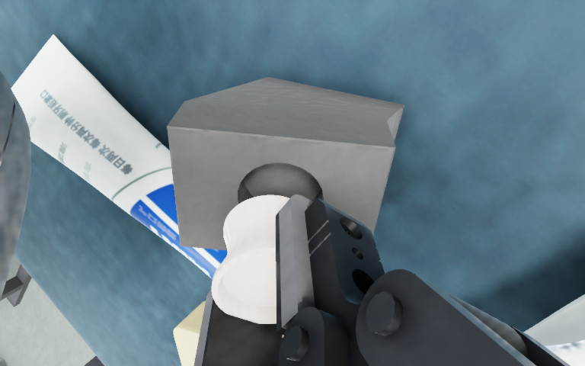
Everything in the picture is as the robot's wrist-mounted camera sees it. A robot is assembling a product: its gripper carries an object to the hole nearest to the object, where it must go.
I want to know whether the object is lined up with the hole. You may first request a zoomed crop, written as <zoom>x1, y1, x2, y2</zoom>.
<zoom>170, 100, 390, 320</zoom>
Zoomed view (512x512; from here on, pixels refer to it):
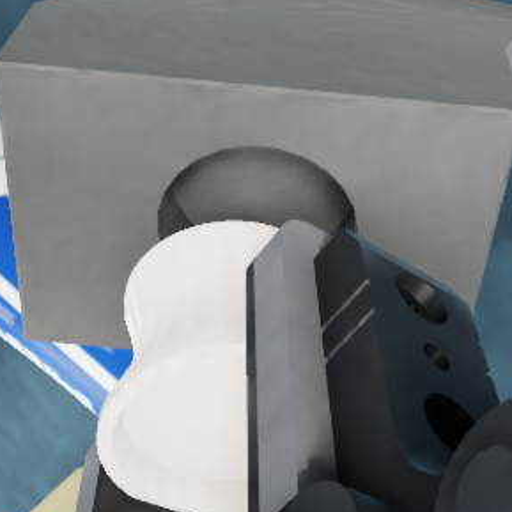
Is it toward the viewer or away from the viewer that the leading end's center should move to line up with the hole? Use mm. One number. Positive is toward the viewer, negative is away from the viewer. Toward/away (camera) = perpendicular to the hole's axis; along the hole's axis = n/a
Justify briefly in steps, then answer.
Leading end at (229, 300), hole at (257, 231)
Gap along the axis ≈ 15.4 mm
Pushed straight in, it lands at (240, 229)
Its miss has a component of 0.3 px toward the viewer
Scale that way ≈ 5.61 px/mm
Offset = 0.3 / 5.61 = 0.1 mm
Final answer: -0.1
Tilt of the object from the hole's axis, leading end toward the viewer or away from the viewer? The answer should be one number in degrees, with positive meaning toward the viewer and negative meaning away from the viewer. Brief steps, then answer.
Leading end at (229, 300)
20 mm back along its center line: (238, 426)
If it were straight, that would be at (211, 418)
The difference has a component of 5.5 px away from the viewer
At about 6.13 px/mm, that's 5.5 / 6.13 = 0.9 mm
Its rear end leans asin(0.9 / 20) = 3° that way, so its leading end points toward the viewer
Final answer: 3
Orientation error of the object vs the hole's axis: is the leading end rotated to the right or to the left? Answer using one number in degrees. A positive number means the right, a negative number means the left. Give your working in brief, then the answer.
Leading end at (229, 300)
20 mm back along its center line: (238, 426)
If it were straight, that would be at (211, 418)
The difference has a component of 27.6 px to the right
At about 8.99 px/mm, that's 27.6 / 8.99 = 3.1 mm
Its rear end leans asin(3.1 / 20) = 9° that way, so its leading end points to the left
Final answer: -9
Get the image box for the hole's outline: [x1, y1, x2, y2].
[157, 145, 358, 308]
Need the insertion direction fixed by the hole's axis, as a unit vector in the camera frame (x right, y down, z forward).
[0.05, -0.56, 0.83]
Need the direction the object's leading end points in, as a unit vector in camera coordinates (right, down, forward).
[-0.10, -0.61, 0.78]
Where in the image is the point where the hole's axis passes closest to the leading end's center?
(248, 303)
